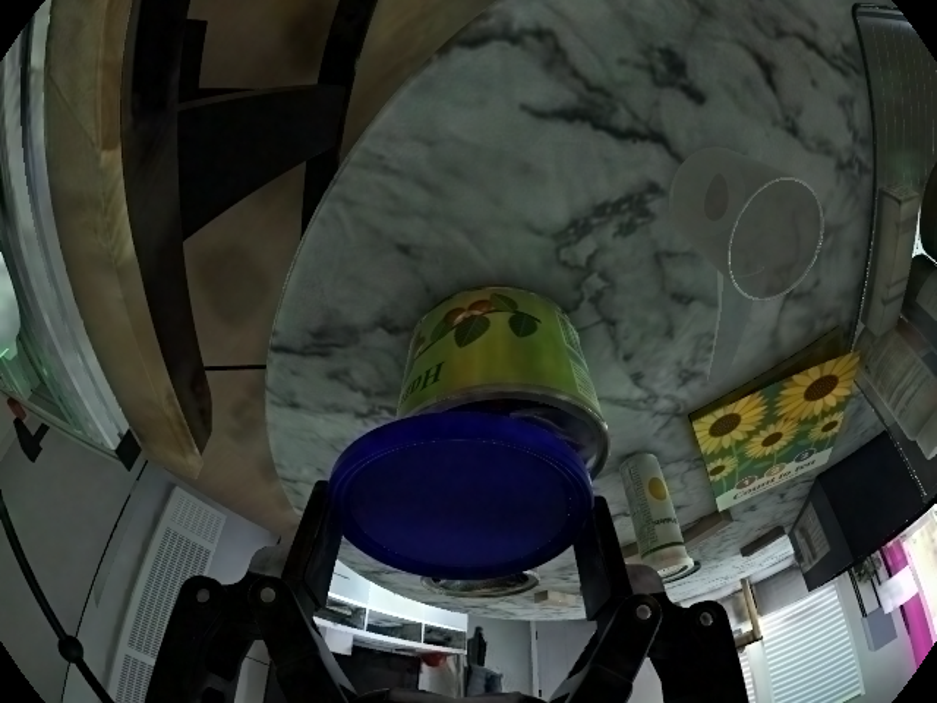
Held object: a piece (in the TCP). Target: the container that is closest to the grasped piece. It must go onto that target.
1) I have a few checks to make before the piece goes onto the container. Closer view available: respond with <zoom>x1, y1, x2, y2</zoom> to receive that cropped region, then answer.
<zoom>190, 193, 700, 703</zoom>
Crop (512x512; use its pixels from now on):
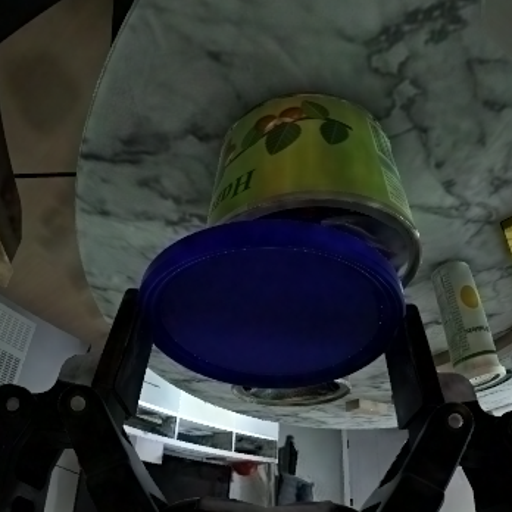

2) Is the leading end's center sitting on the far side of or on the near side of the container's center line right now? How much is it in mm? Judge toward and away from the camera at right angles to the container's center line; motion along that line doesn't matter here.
5.9 mm to the near side

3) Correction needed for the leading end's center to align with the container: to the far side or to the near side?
Far side

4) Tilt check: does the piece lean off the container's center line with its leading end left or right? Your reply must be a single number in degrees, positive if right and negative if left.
-1

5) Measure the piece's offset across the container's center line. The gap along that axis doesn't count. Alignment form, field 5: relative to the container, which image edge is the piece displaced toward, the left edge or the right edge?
Left edge

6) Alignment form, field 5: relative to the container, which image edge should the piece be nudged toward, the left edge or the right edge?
Right edge

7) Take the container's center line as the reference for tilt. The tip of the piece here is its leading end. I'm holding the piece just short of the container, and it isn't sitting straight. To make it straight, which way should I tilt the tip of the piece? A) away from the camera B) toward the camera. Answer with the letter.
B

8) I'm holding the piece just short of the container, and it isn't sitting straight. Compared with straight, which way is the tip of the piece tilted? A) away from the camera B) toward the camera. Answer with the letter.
A

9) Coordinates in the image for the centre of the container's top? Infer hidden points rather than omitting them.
[311, 275]

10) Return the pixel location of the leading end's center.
[270, 317]

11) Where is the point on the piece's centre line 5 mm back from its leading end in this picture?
[270, 329]

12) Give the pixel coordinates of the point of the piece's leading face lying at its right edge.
[400, 310]

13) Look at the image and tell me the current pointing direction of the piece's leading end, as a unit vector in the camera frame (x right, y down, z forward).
[0.01, -0.52, 0.85]

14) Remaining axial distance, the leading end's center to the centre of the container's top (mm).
20.3 mm

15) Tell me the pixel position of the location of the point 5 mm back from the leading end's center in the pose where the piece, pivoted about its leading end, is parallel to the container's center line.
[270, 330]

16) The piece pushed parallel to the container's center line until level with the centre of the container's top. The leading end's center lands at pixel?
[271, 267]
